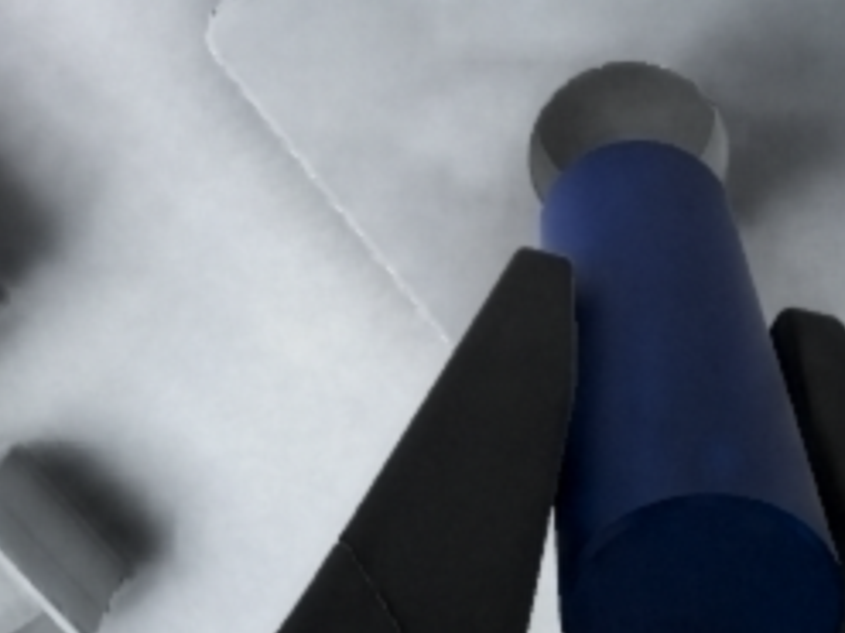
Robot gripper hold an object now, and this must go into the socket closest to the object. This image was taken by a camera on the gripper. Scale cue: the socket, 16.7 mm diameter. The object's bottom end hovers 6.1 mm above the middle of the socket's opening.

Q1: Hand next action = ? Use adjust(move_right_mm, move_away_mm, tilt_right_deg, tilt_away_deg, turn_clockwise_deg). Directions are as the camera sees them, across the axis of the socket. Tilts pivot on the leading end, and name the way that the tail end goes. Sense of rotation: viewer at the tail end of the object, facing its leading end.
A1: adjust(-0.2, -4.0, -3, -6, 0)
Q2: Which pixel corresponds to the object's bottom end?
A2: x=635, y=226
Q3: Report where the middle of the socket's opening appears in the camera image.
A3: x=627, y=158
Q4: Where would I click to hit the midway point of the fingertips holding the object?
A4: x=636, y=324
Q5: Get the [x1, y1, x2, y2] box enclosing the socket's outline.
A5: [530, 63, 725, 248]
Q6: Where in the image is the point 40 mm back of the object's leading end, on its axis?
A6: x=685, y=517
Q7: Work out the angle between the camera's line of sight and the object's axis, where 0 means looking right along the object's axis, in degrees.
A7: 26.8°
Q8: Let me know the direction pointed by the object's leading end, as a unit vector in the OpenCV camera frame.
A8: [0.03, -0.45, 0.89]
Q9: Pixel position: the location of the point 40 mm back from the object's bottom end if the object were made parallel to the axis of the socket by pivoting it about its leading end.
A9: x=652, y=460
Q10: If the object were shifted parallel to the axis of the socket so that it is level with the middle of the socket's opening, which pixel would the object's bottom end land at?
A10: x=633, y=201
